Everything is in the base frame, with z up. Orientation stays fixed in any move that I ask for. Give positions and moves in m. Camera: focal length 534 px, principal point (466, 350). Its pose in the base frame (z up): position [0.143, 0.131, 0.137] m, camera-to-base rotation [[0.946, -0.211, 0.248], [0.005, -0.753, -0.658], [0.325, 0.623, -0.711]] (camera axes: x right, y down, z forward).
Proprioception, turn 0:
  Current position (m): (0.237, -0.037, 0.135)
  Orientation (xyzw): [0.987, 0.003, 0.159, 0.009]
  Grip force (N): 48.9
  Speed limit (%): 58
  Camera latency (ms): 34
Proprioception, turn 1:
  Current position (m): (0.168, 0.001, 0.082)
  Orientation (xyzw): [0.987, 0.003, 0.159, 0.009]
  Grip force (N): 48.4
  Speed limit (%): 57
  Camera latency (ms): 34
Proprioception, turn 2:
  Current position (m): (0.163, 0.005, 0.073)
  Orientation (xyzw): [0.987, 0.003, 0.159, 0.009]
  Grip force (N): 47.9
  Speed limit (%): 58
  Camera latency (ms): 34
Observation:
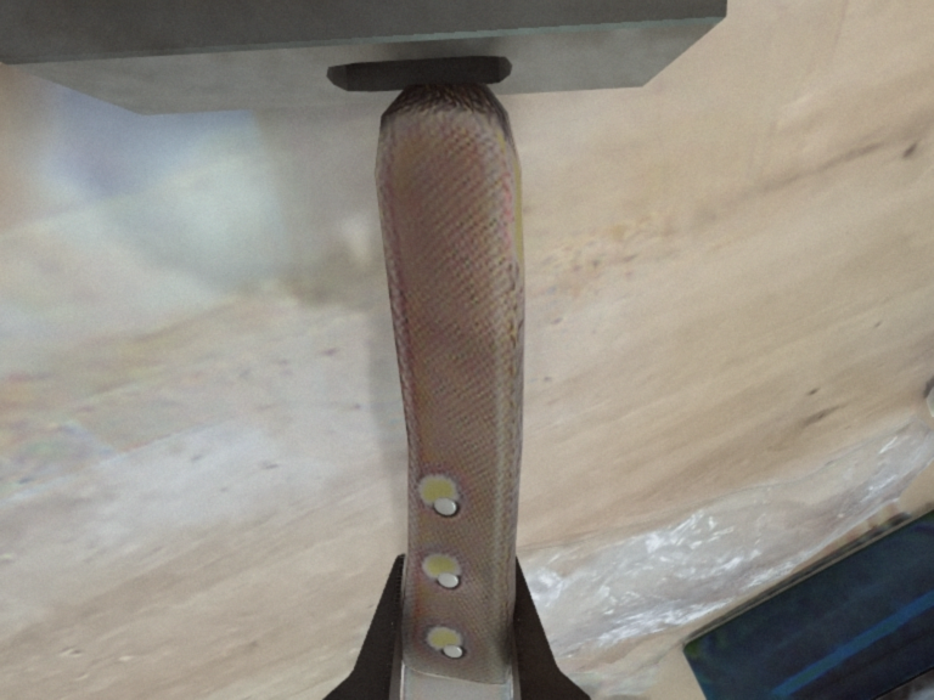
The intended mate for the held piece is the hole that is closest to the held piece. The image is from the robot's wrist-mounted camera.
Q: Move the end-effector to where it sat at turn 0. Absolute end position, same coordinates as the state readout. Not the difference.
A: (0.237, -0.037, 0.135)

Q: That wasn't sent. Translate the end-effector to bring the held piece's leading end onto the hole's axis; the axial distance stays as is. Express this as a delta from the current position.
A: (-0.003, -0.001, -0.003)
